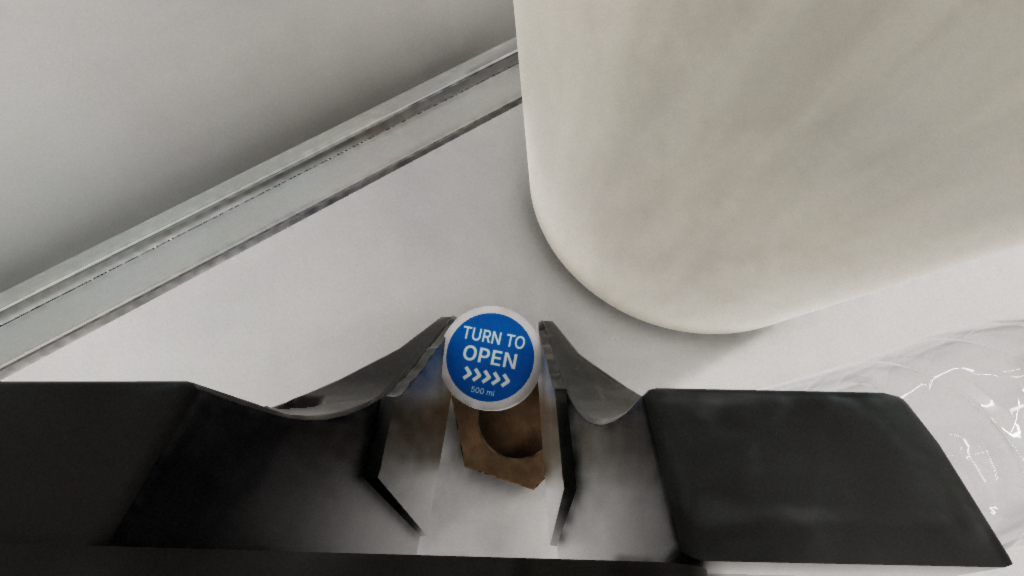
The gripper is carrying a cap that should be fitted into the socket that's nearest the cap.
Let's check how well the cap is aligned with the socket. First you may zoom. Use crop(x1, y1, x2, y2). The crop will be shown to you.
crop(360, 220, 640, 500)
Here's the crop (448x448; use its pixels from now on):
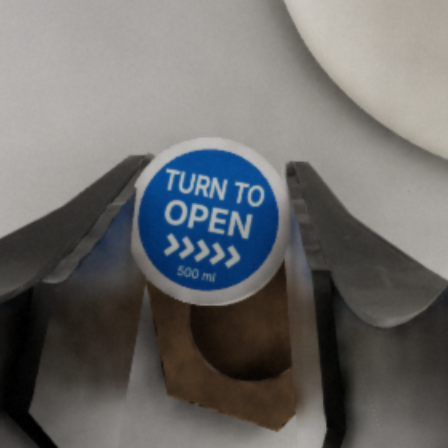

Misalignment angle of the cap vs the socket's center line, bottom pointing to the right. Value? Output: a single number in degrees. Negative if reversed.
0

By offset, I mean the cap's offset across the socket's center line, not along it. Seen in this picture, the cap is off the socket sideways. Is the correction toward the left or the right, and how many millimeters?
Toward the right, 6.6 mm

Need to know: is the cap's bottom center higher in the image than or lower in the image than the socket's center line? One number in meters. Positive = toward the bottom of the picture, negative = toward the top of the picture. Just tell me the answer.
-0.0152
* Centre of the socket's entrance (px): [250, 313]
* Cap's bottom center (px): [214, 227]
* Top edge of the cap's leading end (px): [215, 154]
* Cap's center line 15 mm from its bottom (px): [209, 219]
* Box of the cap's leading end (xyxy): [140, 154, 289, 305]
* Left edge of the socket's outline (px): [185, 313]
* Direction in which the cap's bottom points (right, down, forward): [0.03, 0.26, 0.96]

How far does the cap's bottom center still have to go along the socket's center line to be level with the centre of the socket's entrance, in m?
Hard to tell when looking along the axis: roughly 0.0250 to 0.0430 m. A side view would help.
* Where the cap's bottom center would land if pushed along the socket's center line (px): [223, 249]
